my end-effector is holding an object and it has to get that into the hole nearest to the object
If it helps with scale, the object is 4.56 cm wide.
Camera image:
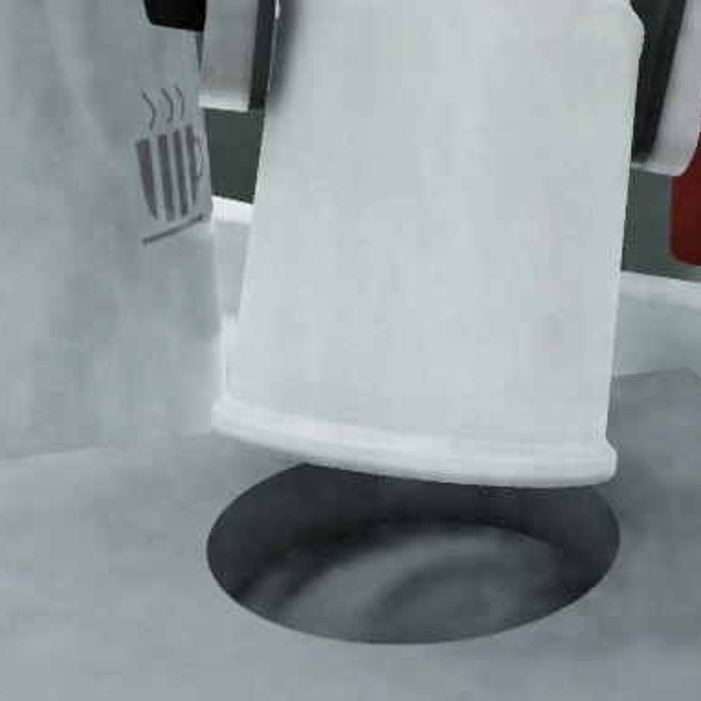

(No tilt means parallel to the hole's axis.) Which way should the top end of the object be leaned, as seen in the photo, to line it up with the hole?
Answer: Left
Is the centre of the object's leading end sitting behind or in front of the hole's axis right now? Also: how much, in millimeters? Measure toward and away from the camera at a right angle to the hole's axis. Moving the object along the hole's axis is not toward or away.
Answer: in front, 0.7 mm
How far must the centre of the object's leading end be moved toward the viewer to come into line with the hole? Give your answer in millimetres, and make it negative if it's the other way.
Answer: -0.7
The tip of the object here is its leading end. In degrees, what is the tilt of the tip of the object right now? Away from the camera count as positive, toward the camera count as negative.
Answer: -18°
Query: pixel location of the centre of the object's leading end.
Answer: (415, 450)
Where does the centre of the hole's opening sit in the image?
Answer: (414, 530)
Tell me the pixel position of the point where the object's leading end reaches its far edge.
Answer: (405, 427)
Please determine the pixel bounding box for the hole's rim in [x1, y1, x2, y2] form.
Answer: [207, 443, 619, 644]
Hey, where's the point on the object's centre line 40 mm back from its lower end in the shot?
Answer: (455, 85)
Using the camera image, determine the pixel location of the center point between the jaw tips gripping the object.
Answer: (439, 143)
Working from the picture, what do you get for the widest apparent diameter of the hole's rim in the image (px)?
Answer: 412 px
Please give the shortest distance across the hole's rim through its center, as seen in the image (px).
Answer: 200 px
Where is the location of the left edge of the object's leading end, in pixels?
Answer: (212, 427)
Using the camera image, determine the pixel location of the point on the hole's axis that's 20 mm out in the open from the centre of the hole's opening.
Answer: (408, 372)
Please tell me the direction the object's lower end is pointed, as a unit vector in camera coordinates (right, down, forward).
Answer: [-0.12, 0.98, 0.17]
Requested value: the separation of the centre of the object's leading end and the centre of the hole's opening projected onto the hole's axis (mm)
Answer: 10.7 mm
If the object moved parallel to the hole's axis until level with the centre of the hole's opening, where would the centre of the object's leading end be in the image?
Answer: (418, 533)
